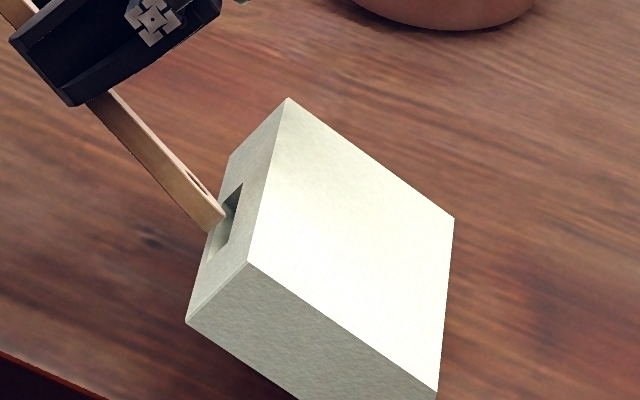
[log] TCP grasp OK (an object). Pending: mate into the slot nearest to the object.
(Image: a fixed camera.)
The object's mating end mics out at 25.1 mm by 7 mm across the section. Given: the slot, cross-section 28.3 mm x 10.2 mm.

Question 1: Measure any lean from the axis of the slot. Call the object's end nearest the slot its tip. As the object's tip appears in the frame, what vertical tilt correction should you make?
Tip tilted up
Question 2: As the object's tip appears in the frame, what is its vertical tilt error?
Tip tilted down
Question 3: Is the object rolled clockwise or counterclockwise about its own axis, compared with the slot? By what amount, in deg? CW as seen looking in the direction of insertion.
Counterclockwise, 27°
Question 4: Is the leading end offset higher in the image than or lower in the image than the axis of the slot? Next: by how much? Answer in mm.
Lower, 1.5 mm
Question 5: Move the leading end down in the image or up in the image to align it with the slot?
Up
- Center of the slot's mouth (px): [225, 222]
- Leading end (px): [217, 223]
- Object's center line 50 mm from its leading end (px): [94, 92]
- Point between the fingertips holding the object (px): [43, 59]
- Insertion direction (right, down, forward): [0.78, 0.56, 0.29]
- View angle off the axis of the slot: 75°
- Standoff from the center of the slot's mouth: 1.4 mm
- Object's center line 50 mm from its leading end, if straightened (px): [70, 120]
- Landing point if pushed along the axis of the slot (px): [221, 226]
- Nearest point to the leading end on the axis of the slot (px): [221, 219]
